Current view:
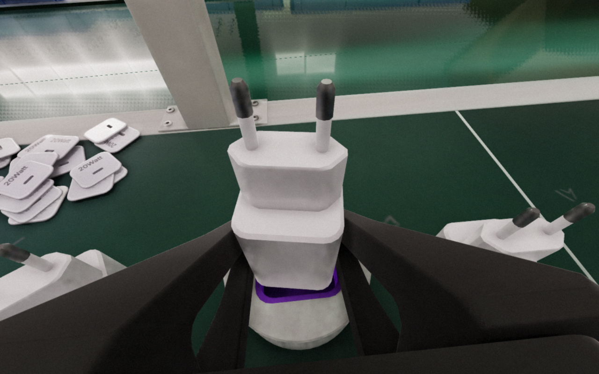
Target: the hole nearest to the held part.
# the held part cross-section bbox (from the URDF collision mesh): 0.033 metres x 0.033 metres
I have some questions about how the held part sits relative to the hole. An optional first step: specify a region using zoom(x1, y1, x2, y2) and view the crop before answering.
zoom(60, 24, 410, 374)
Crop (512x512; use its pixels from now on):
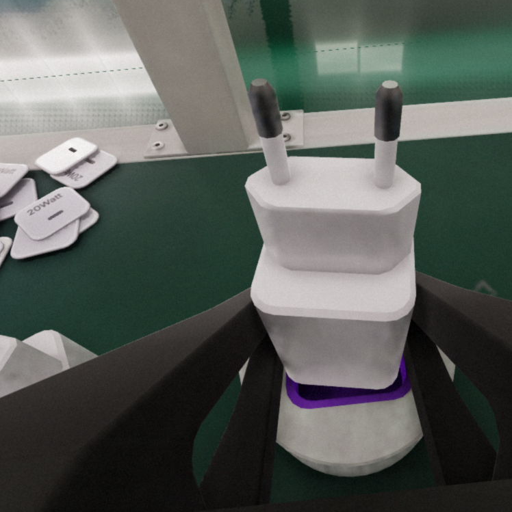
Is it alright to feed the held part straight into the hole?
No. Turn the held part 10 degrees counterclockwise, as seen from its upper end. Then push it straight in.
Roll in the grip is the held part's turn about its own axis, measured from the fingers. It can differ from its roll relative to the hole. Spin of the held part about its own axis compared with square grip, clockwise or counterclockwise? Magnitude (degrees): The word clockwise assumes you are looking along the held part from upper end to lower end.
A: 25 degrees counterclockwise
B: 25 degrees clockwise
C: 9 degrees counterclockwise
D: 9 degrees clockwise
D
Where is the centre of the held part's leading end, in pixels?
(344, 332)
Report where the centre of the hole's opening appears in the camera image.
(346, 340)
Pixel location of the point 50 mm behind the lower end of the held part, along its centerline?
(335, 227)
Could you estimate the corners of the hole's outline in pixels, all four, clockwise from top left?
(292, 297), (390, 288), (409, 390), (292, 403)
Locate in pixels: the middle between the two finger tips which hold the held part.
(338, 290)
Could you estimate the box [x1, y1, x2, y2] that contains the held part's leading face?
[281, 284, 398, 391]
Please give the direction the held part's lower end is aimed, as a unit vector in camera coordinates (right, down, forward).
[0.02, 0.63, 0.78]
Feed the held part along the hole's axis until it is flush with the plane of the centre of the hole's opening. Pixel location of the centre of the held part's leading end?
(345, 340)
